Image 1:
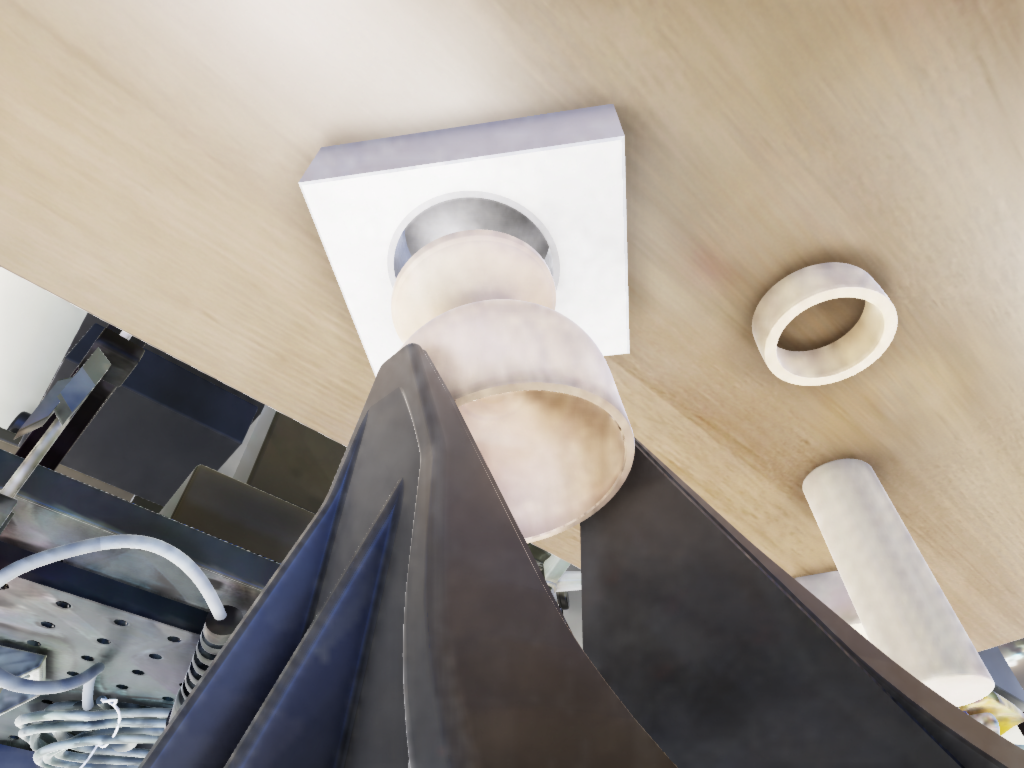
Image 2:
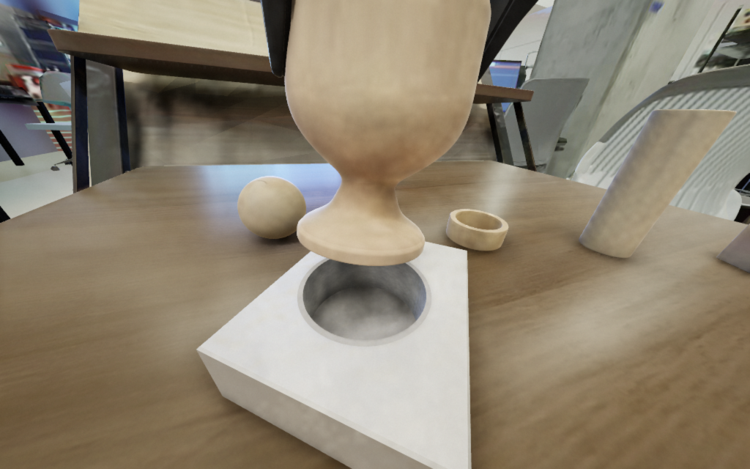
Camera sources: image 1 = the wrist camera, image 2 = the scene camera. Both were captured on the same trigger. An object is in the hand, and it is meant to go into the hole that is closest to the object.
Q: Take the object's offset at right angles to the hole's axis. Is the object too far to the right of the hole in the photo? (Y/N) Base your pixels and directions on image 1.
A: Y

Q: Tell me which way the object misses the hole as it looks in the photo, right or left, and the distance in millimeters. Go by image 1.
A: Right, 0.9 millimeters

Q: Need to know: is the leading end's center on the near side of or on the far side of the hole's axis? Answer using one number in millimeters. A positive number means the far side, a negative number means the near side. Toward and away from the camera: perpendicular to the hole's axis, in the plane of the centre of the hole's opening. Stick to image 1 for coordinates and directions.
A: -3.0

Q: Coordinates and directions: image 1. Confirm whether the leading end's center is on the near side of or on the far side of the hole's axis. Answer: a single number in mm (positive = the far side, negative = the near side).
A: -3.0
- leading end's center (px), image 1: [473, 302]
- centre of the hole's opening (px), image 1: [473, 272]
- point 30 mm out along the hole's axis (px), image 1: [466, 337]
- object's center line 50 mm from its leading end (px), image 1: [507, 448]
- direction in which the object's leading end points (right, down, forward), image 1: [-0.17, -0.66, 0.73]
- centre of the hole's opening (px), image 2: [365, 285]
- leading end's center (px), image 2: [361, 236]
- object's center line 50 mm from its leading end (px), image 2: [385, 56]
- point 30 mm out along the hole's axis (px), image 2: [368, 209]
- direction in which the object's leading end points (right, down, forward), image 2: [-0.14, 0.93, 0.33]
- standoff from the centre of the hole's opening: 19.1 mm
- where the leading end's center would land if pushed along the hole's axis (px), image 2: [360, 280]
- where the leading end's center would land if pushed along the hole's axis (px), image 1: [477, 263]
